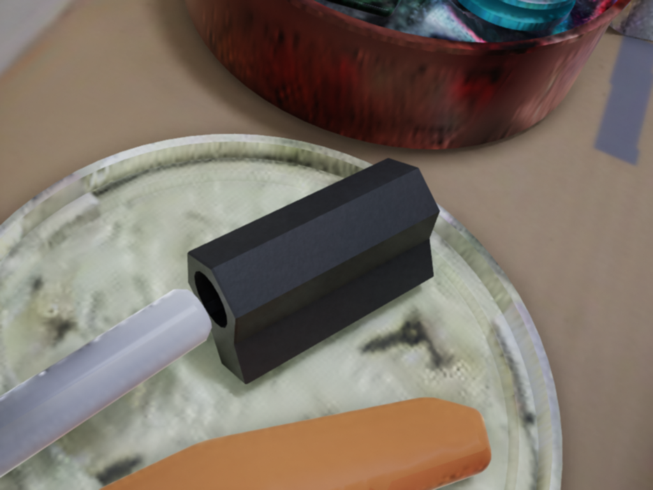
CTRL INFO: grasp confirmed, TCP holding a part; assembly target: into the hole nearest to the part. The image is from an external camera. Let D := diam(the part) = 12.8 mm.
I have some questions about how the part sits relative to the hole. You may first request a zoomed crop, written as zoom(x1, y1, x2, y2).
zoom(0, 170, 320, 490)
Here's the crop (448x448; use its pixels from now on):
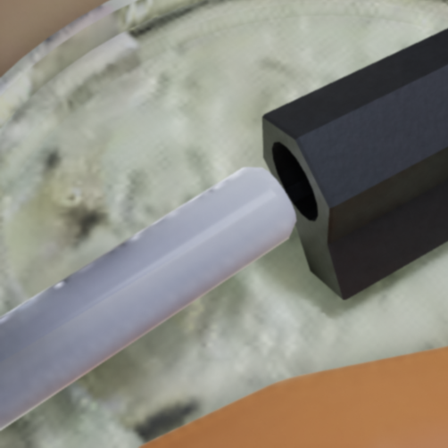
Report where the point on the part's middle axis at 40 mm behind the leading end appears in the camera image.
(38, 348)
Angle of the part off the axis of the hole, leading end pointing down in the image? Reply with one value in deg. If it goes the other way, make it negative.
-6
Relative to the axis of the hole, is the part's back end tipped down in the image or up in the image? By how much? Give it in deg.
down, 6 degrees
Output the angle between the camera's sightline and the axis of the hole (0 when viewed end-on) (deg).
73 degrees
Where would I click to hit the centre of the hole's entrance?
(294, 181)
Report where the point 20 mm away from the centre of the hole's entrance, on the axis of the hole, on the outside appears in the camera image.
(182, 238)
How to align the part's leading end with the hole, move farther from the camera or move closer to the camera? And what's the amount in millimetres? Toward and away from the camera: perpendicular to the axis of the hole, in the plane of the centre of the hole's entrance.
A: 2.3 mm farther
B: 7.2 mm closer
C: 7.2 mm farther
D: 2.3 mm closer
C
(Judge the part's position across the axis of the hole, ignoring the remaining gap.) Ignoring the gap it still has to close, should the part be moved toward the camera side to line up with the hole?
No
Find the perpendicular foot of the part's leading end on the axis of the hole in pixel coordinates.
(263, 197)
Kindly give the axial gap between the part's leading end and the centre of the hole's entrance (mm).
5.8 mm
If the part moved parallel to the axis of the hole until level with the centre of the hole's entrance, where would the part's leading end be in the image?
(308, 179)
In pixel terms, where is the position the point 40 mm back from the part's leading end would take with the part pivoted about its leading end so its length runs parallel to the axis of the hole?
(24, 324)
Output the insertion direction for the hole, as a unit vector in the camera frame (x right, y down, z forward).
[0.80, -0.41, 0.44]
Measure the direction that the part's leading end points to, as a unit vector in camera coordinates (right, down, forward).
[0.75, -0.49, 0.45]
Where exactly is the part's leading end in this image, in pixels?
(276, 196)
